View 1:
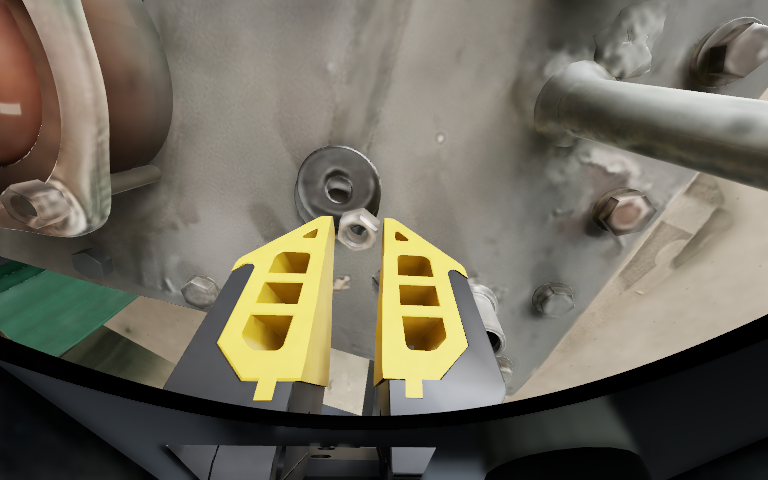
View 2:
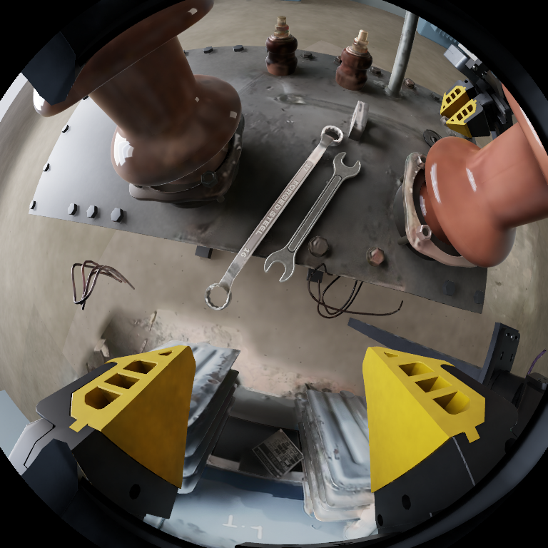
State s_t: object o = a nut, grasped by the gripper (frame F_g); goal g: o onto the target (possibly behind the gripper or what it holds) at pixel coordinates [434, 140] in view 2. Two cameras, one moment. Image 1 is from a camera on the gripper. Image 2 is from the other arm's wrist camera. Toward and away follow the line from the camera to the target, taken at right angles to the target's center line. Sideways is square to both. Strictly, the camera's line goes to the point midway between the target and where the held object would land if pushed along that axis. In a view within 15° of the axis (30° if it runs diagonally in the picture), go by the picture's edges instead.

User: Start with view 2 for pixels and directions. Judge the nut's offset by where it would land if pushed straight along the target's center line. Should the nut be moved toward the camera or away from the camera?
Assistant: toward the camera

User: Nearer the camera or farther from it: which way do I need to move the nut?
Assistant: Nearer the camera.

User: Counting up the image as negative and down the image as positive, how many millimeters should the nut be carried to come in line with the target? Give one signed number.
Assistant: +8.5 mm

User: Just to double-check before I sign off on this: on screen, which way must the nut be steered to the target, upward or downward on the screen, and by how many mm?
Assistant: Downward, 8.5 mm
